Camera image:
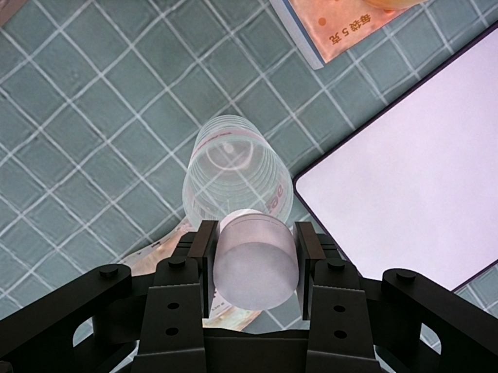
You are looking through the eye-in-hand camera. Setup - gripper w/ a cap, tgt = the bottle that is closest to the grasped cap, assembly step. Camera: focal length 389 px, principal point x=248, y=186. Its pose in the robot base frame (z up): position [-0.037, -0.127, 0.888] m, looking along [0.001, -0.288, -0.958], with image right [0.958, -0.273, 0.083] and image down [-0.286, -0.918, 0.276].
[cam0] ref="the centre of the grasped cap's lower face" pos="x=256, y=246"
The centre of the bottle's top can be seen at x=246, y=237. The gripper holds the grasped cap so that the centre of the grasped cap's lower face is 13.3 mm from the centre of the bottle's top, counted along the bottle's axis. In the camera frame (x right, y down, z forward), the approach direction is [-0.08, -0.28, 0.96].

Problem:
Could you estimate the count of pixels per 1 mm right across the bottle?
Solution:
2.3
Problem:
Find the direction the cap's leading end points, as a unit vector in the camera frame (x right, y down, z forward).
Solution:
[0.02, -0.41, 0.91]
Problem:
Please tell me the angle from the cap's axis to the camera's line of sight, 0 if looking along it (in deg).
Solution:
33
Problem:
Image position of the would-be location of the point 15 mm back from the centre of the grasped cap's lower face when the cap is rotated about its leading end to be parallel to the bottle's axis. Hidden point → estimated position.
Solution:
x=260, y=263
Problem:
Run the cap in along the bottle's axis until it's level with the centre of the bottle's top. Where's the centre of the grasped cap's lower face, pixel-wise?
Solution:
x=253, y=233
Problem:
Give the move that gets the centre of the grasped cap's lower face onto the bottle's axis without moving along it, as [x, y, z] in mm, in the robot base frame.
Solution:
[-3.3, -0.8, 0.0]
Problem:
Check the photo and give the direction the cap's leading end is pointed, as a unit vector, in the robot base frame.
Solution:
[0.14, 0.10, -0.99]
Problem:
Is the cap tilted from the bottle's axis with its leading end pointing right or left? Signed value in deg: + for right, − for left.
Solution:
7
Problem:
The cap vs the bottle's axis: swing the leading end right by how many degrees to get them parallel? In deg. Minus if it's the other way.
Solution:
-7
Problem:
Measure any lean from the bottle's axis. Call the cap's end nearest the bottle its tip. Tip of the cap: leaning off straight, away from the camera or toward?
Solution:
Toward
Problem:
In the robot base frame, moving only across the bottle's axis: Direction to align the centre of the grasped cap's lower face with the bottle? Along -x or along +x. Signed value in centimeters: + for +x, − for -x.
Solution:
-0.33
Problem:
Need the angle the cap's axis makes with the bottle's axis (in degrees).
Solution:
10
